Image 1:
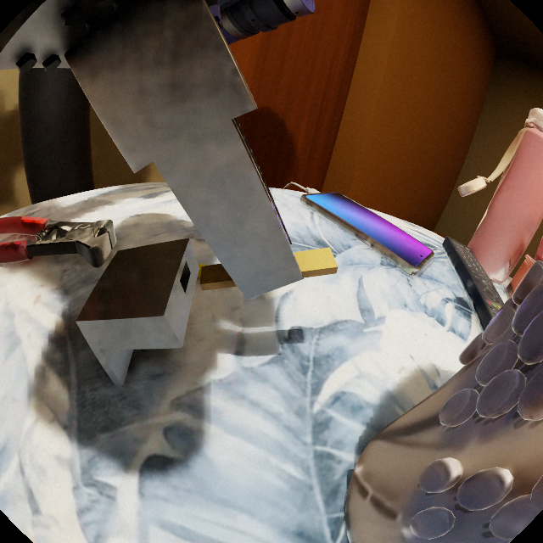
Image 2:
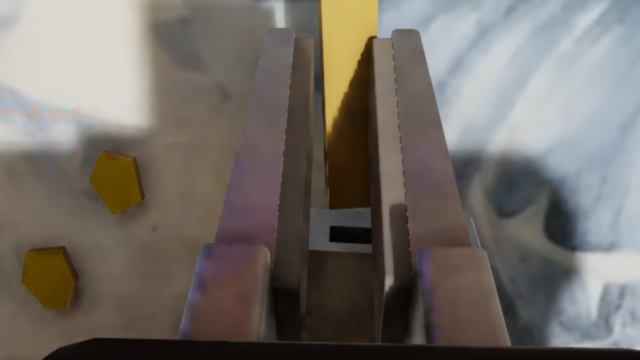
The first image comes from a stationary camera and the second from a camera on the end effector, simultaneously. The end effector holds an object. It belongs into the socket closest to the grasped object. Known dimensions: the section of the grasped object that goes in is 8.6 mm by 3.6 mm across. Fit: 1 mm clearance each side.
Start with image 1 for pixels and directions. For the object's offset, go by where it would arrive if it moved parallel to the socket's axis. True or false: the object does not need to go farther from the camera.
True
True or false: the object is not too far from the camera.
False
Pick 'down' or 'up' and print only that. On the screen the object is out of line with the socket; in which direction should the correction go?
up
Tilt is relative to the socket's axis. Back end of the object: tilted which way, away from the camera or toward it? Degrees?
Away from the camera, 4°
